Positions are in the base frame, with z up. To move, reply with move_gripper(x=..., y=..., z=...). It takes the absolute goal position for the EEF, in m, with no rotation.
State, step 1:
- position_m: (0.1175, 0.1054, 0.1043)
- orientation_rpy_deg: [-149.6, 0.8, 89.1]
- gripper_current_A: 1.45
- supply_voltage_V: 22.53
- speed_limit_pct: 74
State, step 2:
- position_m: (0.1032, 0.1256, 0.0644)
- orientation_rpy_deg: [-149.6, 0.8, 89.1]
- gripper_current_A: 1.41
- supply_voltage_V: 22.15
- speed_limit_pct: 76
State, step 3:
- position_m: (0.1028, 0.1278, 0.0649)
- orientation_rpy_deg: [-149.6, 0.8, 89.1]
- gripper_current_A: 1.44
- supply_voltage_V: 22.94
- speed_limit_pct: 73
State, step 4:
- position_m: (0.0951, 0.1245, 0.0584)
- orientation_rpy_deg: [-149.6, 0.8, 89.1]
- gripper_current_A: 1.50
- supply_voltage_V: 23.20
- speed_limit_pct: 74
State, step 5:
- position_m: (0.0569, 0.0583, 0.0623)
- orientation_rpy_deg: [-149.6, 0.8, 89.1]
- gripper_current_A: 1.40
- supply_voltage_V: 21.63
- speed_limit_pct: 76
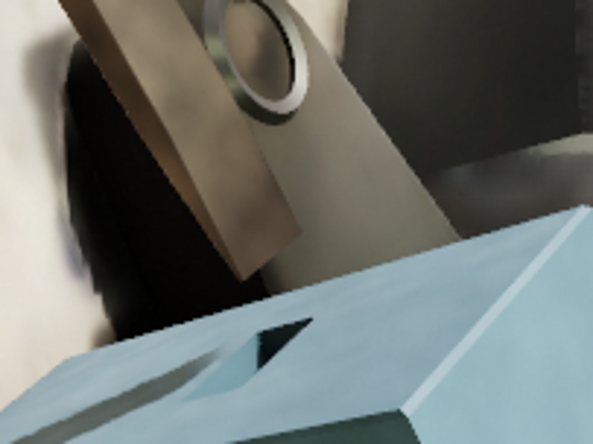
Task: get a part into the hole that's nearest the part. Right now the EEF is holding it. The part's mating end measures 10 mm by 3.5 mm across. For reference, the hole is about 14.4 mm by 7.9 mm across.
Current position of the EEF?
(0.0569, 0.0583, 0.0623)
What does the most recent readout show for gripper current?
1.40 A
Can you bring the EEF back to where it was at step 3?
move_gripper(x=0.1028, y=0.1278, z=0.0649)
